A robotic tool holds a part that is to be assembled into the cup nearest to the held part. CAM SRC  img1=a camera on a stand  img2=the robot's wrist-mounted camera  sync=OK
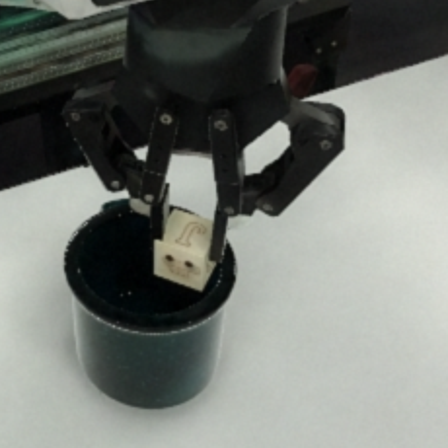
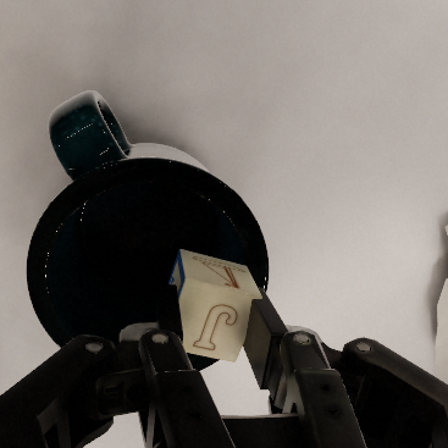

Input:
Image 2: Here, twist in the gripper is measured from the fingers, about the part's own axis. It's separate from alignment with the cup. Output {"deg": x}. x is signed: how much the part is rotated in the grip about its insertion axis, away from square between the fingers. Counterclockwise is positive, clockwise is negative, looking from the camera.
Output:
{"deg": -13}
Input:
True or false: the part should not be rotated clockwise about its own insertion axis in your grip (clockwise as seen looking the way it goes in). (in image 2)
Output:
True
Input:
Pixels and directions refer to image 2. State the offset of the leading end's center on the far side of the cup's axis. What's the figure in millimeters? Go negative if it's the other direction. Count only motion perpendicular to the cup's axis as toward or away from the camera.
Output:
6.1
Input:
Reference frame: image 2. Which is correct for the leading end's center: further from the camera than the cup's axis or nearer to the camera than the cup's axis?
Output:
Further
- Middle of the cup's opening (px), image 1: (148, 258)
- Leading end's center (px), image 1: (186, 266)
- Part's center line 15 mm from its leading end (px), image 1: (187, 249)
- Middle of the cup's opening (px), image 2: (148, 283)
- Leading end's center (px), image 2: (202, 288)
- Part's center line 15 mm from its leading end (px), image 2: (207, 304)
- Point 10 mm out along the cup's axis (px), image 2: (148, 293)
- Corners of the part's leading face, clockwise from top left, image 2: (179, 247), (247, 265), (224, 325), (159, 309)
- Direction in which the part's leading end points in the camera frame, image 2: [0.02, -0.32, 0.95]
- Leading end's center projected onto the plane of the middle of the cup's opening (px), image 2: (202, 287)
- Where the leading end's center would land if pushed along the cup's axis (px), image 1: (186, 266)
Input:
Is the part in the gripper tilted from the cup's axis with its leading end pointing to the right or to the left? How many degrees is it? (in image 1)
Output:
0°
